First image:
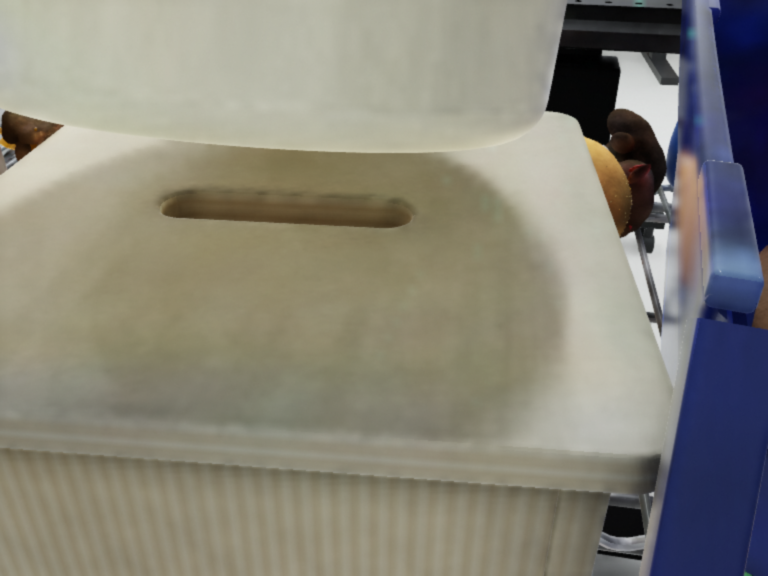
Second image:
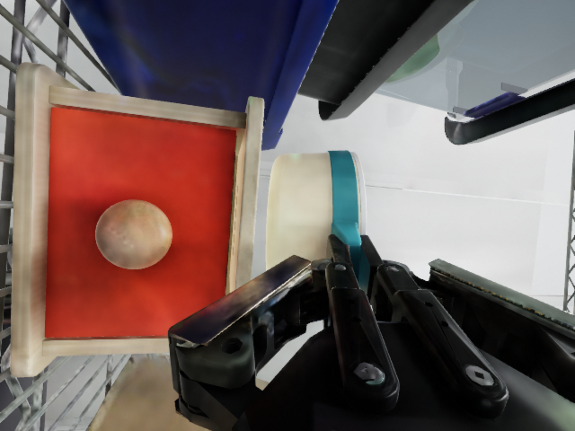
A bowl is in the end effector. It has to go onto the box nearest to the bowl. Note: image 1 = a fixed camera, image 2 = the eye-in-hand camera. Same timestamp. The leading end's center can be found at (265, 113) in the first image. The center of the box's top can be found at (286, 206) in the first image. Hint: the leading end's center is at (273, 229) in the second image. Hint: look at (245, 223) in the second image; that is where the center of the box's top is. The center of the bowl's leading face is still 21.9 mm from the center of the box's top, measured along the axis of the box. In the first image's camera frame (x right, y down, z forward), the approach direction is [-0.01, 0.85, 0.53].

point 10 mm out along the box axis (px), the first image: (283, 166)
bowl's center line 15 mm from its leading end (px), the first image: (268, 42)
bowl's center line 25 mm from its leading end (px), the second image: (304, 230)
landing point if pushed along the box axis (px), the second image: (245, 227)
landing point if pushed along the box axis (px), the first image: (273, 204)
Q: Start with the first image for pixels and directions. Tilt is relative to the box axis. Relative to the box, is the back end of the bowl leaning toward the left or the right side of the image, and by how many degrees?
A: Toward the right side, 7 degrees
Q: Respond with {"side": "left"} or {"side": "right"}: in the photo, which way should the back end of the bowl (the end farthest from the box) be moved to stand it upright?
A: {"side": "left"}
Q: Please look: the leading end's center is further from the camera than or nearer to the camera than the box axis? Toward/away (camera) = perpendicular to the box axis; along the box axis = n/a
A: further
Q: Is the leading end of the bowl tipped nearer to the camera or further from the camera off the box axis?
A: nearer
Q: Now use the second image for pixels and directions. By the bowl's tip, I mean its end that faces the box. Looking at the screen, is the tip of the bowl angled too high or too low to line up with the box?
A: Too low
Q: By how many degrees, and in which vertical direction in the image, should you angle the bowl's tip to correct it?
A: 2° up
